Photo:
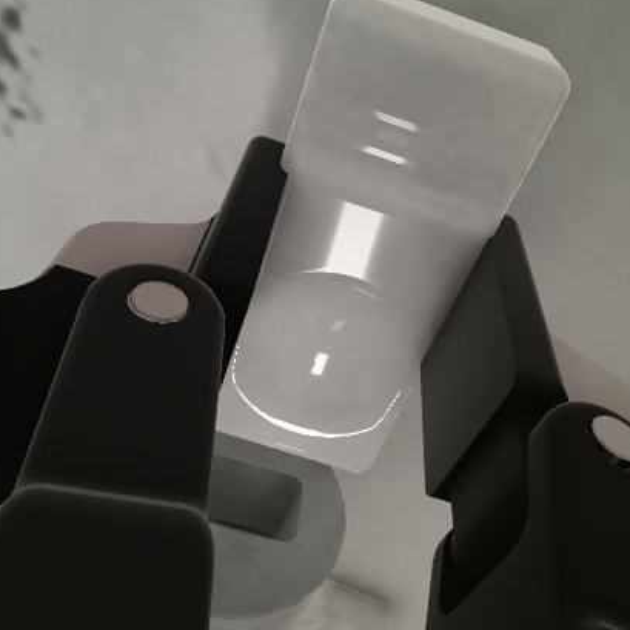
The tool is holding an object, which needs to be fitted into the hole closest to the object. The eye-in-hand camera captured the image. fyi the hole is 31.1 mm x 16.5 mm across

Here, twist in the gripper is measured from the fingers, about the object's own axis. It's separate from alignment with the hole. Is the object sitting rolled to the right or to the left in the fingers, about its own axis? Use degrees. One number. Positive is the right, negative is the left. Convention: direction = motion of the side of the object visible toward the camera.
-1

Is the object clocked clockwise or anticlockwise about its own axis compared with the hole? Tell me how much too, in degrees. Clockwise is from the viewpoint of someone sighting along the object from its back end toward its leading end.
clockwise, 2°

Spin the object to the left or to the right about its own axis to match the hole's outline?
right

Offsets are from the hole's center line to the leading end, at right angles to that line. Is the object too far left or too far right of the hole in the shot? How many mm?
Right, 5 mm

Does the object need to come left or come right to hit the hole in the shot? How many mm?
Left, 5 mm

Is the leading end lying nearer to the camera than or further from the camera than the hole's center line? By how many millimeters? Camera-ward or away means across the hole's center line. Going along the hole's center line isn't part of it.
nearer, 5 mm

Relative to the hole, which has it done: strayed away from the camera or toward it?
toward

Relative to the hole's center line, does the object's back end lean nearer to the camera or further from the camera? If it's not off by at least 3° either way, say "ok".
further
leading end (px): x=287, y=427
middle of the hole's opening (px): x=230, y=491
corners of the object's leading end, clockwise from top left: x=217, y=376, x=366, y=423, x=364, y=482, x=197, y=431
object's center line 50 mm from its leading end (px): x=392, y=173
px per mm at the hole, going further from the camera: 4.0
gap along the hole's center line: 30 mm
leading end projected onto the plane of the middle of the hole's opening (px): x=244, y=519
